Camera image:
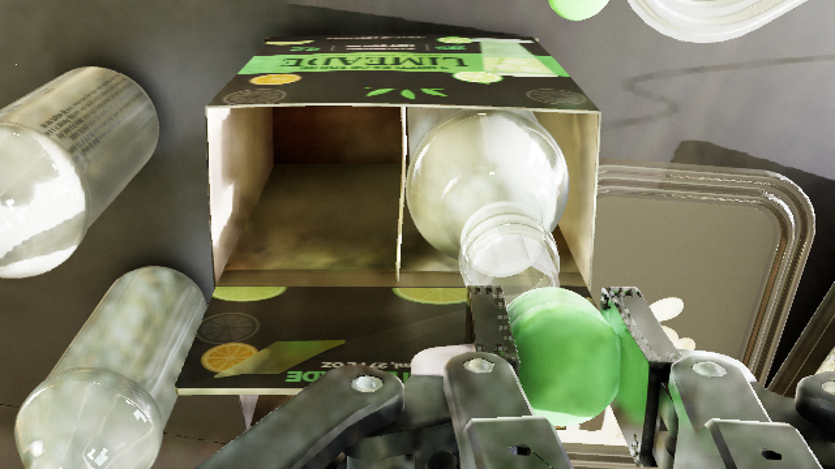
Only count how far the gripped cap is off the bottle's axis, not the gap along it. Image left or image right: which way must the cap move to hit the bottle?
Image left
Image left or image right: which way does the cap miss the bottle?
Image right
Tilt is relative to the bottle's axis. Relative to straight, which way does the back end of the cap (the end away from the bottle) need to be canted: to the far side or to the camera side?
Far side
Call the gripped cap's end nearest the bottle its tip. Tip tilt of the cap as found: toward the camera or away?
As found, the tip is tilted 15° away from the camera.
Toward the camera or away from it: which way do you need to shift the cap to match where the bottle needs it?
Toward
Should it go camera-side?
Yes.
